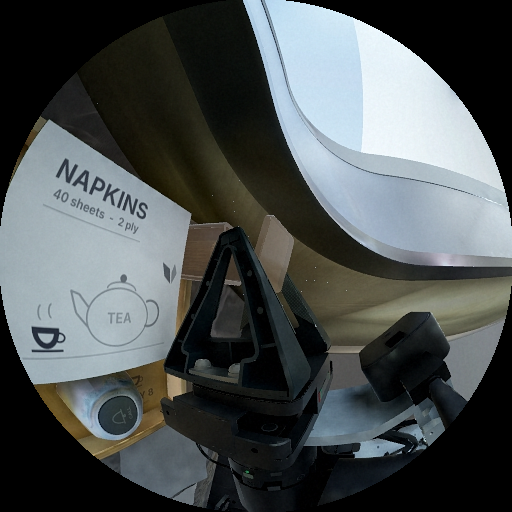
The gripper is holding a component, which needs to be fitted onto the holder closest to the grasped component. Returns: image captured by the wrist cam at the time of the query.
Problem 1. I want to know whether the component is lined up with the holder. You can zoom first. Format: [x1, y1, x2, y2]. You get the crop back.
[160, 190, 300, 330]
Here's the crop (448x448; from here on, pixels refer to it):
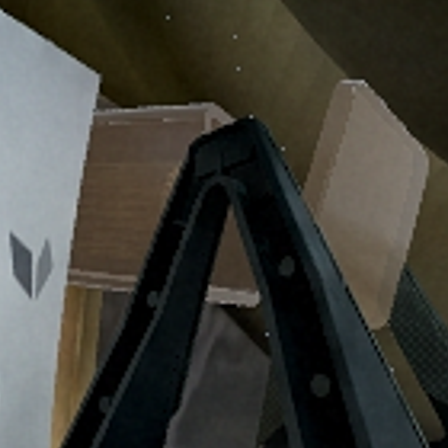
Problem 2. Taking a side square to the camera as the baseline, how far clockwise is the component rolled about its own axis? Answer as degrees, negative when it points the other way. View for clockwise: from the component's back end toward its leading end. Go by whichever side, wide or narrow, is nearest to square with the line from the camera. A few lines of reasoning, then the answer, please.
Across its leading end, its midline runs from (328, 317) to (383, 119)
Square to the camera, that would run from (338, 317) to (375, 113)
So it's rolled about 11° clockwise
=> 11
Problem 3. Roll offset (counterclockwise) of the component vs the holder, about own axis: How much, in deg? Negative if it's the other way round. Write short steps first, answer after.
Across its leading end, its midline runs from (328, 317) to (383, 119)
Matched to the holder, that would run from (330, 318) to (381, 117)
So it's rolled about 2° clockwise
=> -2
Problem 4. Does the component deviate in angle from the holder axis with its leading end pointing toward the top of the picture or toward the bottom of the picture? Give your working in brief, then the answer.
Leading end at (357, 215)
10 mm back along its center line: (406, 224)
If it were straight, that would be at (411, 217)
The difference has a component of 7.5 px toward the bottom of the picture
At about 5.59 px/mm, that's 7.5 / 5.59 = 1.3 mm
Its back end leans asin(1.3 / 10) = 7° that way, so its leading end points toward the top of the picture
=> Up
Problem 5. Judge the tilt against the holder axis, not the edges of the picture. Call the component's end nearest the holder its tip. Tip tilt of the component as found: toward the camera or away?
As found, the tip is tilted 15° away from the camera.
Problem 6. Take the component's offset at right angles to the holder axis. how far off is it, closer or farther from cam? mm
closer, 10.7 mm
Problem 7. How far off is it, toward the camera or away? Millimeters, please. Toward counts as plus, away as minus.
+10.7 mm
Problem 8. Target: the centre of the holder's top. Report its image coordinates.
(236, 214)
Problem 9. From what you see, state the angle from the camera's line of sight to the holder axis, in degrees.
65 degrees
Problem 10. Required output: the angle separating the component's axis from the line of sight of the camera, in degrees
63 degrees
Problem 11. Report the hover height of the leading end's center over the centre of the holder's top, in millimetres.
29.4 mm
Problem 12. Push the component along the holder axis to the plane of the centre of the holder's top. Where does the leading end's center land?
(214, 210)
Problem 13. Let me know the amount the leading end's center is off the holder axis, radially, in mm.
10.8 mm
